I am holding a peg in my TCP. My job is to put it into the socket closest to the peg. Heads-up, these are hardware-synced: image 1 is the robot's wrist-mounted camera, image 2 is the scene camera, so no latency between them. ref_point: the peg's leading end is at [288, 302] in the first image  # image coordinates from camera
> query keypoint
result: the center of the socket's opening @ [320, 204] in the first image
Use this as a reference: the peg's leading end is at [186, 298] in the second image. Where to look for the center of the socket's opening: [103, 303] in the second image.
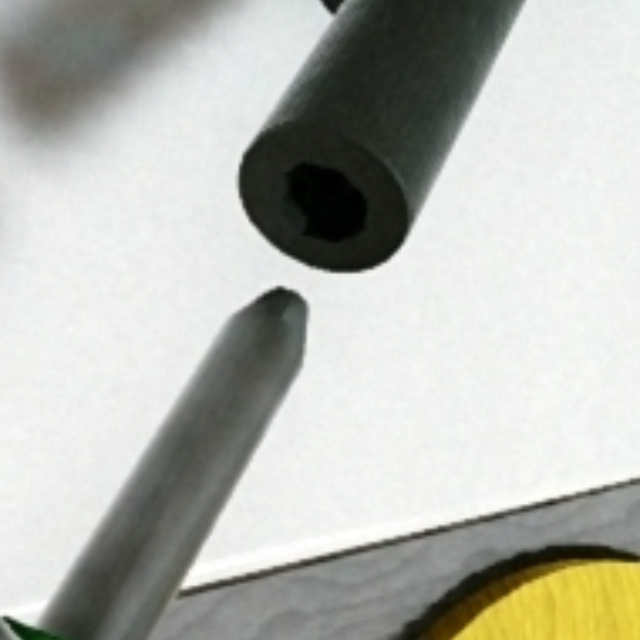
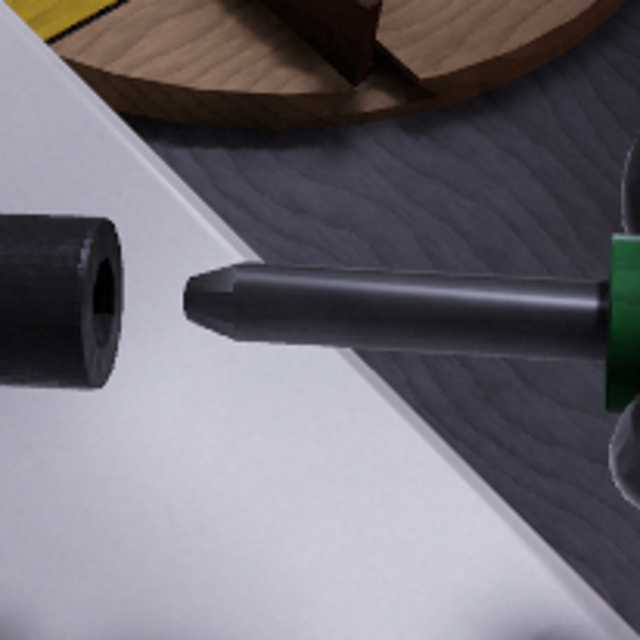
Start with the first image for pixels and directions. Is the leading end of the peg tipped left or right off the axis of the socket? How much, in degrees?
1 degree right

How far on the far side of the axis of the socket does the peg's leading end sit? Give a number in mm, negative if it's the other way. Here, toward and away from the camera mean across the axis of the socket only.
+5.5

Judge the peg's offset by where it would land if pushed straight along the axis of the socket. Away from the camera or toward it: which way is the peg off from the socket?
away

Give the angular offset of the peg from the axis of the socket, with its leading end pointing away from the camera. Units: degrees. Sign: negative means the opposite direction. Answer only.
0
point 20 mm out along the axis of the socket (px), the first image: [224, 370]
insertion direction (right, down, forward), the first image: [0.44, -0.72, 0.54]
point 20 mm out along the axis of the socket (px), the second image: [323, 312]
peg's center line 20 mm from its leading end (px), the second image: [401, 310]
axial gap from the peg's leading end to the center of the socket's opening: 6.5 mm
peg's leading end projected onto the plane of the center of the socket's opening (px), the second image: [118, 295]
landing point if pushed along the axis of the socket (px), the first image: [315, 253]

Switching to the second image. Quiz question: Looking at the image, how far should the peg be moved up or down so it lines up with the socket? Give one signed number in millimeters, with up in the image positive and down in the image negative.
-0.8 mm

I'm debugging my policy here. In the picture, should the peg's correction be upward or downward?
Downward

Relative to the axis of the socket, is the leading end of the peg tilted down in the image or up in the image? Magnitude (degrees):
1 degree up

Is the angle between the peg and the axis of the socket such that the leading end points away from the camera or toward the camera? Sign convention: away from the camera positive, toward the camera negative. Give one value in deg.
0

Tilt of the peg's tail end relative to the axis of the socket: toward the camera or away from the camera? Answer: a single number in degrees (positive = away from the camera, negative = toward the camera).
0
